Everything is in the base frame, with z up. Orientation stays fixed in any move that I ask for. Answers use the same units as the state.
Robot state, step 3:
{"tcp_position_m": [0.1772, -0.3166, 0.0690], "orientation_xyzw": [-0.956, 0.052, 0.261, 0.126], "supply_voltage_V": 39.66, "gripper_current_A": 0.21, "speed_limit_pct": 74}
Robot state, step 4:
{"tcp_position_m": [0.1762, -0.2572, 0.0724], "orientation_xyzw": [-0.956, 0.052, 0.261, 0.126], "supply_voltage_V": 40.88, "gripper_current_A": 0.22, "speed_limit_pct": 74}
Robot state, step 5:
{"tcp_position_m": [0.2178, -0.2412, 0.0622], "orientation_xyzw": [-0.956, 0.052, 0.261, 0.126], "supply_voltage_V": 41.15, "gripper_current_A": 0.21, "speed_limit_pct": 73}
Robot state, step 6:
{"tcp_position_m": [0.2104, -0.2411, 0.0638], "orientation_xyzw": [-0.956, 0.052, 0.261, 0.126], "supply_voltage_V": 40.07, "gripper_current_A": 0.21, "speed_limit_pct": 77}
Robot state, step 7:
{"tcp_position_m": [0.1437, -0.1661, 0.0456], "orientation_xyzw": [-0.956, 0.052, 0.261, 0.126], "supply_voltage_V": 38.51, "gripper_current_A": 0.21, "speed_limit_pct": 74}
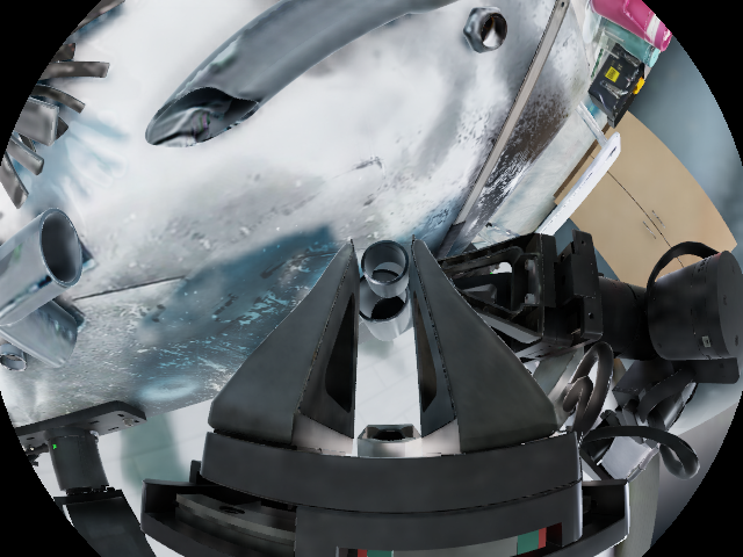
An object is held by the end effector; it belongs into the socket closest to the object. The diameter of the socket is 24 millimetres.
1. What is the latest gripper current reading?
0.21 A
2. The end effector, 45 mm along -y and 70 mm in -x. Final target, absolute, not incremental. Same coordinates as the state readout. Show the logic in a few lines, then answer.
Now at [0.1437, -0.1661, 0.0456]
Move by [-0.0700, -0.0450, 0.0000]
x: 0.1437 - 0.0700 = 0.0737
y: -0.1661 - 0.0450 = -0.2111
z: 0.0456 + 0.0000 = 0.0456
Answer: [0.0737, -0.2111, 0.0456]
